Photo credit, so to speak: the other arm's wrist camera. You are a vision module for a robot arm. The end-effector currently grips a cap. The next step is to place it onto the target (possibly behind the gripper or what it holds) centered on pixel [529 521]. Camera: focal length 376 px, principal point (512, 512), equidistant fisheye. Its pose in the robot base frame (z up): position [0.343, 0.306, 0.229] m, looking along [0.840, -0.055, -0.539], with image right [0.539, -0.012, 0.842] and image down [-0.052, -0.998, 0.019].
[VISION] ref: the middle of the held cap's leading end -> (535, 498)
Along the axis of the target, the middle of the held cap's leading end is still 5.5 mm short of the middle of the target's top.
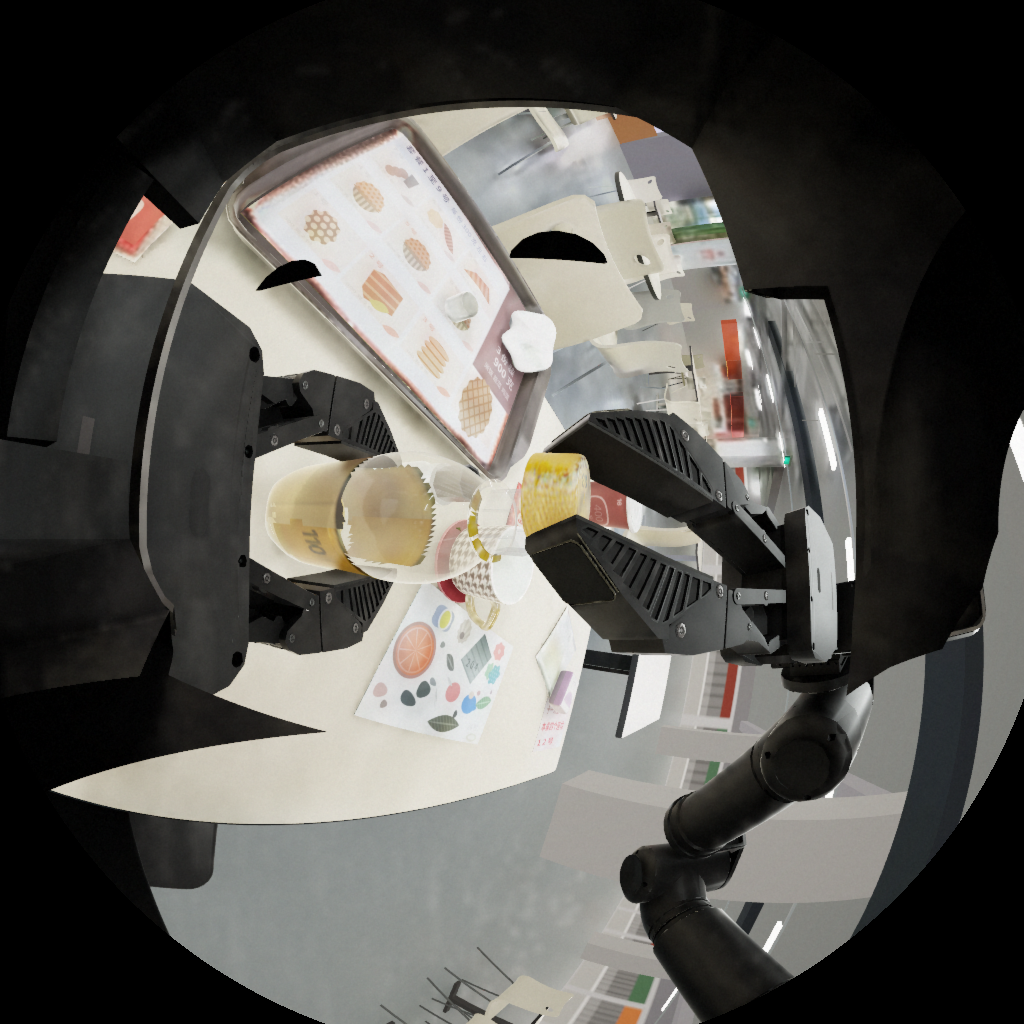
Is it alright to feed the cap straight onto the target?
No. Swing the cap's back end 12° to the near side, pivoting on its leading end. Shift the cap 8.2 mm toward the bottom of the picture and 6.1 mm to the far side. Then slide it straight on.
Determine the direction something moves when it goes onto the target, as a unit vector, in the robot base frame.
[0.00, 0.00, -1.00]
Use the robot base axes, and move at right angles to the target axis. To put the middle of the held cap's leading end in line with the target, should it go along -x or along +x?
+x
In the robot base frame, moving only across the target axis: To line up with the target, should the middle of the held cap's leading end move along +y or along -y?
-y
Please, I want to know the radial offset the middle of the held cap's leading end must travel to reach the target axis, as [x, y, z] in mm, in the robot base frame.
[5.6, -8.6, 0.0]
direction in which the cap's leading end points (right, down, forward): [-0.94, -0.05, 0.35]
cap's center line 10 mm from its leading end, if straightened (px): (562, 498)
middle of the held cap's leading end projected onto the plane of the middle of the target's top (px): (521, 498)
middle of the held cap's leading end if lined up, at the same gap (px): (543, 522)
